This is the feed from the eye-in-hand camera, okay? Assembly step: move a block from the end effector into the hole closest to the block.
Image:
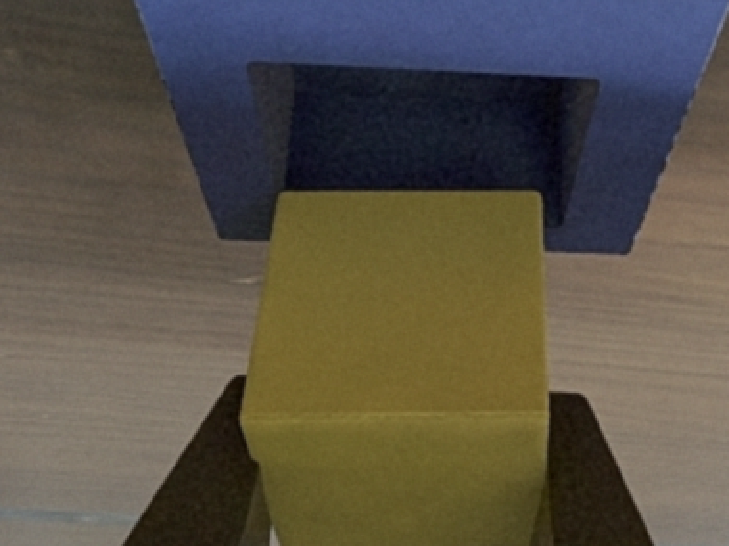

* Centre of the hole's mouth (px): (424, 155)
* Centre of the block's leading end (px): (417, 268)
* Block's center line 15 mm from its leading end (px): (409, 396)
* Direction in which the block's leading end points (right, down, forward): [-0.02, -0.73, 0.69]
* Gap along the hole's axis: 3.4 mm
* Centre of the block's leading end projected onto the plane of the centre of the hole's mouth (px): (418, 237)
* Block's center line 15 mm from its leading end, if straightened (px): (409, 413)
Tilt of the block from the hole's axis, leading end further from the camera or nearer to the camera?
Further
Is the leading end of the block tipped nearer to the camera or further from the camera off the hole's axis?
Further
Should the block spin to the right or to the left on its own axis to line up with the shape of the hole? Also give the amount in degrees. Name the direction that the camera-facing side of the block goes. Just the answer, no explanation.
4° right
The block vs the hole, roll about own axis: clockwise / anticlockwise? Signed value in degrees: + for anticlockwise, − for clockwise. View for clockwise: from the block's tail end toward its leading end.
4
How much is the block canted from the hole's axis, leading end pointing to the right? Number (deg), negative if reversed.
0
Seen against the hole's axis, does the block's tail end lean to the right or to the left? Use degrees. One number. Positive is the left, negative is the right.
0
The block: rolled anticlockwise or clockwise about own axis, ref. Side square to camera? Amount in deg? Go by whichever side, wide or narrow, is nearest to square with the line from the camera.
5° anticlockwise
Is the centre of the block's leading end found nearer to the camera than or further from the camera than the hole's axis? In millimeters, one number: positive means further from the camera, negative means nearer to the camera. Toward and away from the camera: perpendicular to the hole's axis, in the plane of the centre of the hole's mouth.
17.4
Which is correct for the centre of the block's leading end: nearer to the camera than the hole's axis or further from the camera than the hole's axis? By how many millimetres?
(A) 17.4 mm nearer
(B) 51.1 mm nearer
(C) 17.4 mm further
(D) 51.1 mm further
C
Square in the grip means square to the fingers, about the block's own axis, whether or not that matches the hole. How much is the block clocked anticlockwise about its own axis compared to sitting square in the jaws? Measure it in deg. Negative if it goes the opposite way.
5
